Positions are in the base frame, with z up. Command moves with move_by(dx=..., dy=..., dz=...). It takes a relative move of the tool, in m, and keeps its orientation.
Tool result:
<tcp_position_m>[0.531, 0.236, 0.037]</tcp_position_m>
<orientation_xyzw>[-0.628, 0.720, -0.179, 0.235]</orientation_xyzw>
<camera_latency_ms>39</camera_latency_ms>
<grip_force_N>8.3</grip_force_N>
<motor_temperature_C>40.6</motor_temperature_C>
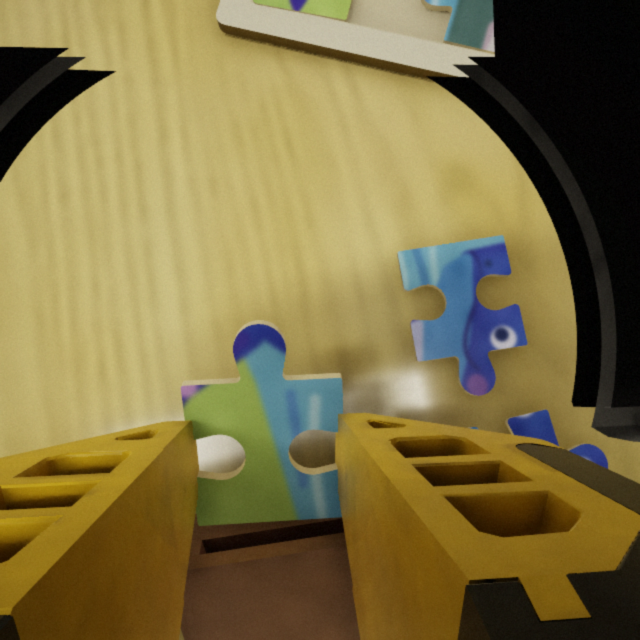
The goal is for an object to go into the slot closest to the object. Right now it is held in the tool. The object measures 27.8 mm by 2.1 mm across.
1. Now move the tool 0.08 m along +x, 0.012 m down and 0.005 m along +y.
move_by(dx=0.080, dy=0.005, dz=-0.012)
